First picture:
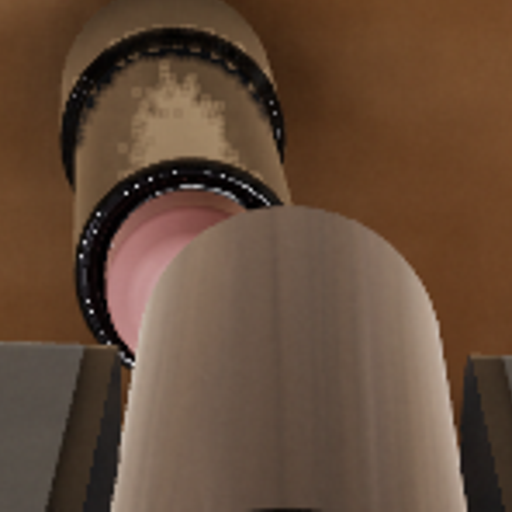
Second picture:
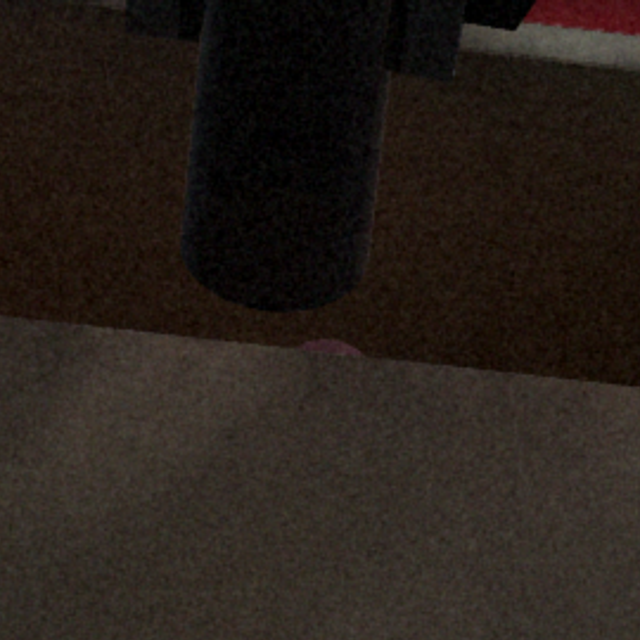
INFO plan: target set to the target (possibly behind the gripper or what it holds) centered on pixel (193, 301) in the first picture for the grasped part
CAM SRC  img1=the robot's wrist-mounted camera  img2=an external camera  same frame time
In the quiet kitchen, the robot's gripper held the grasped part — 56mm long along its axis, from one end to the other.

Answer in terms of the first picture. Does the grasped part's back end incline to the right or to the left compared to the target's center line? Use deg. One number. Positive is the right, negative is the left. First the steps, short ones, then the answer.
Leading end at (289, 355)
20 mm back along its center line: (289, 457)
If it were straight, that would be at (311, 459)
The difference has a component of 21.5 px to the left
At about 18.25 px/mm, that's 21.5 / 18.25 = 1.2 mm
Its back end leans asin(1.2 / 20) = 3° that way, so its leading end points to the right
Final answer: -3

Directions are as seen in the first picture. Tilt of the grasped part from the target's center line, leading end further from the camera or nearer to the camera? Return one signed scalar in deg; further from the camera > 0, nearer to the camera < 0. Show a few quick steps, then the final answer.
Leading end at (289, 355)
20 mm back along its center line: (289, 457)
If it were straight, that would be at (311, 459)
The difference has a component of 4.9 px nearer to the camera
At about 17.91 px/mm, that's 4.9 / 17.91 = 0.3 mm
Its back end leans asin(0.3 / 20) = 1° that way, so its leading end points further from the camera
Final answer: 1
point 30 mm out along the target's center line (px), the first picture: (209, 442)
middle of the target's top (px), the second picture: (325, 364)
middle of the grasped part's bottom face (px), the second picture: (274, 248)
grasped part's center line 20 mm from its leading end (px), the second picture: (291, 91)
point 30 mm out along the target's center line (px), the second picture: (334, 132)
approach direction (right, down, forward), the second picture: [-0.06, 0.71, 0.70]
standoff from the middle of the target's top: 15.2 mm
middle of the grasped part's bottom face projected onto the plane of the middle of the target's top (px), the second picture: (270, 364)
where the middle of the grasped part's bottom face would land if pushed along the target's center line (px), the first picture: (275, 290)

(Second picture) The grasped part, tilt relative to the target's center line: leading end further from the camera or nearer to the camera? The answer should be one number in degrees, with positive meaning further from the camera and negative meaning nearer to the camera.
1

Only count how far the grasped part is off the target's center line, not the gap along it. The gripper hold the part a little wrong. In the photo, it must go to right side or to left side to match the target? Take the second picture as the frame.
Right side

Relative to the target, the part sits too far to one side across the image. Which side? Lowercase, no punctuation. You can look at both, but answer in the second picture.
left
